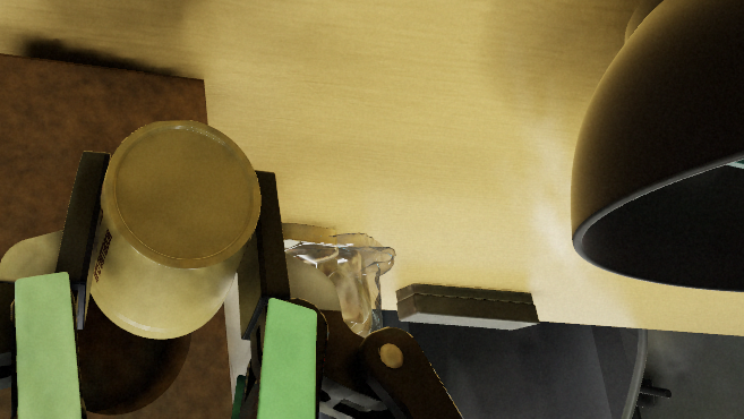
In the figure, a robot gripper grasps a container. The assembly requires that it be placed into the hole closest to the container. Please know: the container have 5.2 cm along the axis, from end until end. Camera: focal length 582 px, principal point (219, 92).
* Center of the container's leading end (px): (159, 257)
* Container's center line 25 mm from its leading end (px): (170, 226)
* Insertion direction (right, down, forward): [-0.45, 0.40, 0.80]
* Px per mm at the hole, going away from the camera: 3.2
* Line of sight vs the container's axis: 20°
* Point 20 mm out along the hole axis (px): (139, 312)
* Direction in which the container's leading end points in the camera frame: [-0.20, 0.56, 0.81]
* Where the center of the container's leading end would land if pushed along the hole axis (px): (140, 266)
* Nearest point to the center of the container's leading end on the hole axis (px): (136, 313)

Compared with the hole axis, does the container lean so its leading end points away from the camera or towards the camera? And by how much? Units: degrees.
11° away

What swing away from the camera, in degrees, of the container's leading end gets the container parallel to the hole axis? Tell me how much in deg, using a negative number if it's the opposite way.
-11

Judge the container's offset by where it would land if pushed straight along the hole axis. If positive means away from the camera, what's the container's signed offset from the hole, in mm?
+12.0 mm

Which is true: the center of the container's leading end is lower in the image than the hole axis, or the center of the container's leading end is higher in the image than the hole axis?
Higher

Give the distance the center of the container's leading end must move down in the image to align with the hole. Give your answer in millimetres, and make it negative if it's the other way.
12.6

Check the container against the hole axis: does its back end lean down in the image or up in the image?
Up

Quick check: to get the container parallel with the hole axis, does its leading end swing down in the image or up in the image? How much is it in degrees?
13° up
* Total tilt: 17°
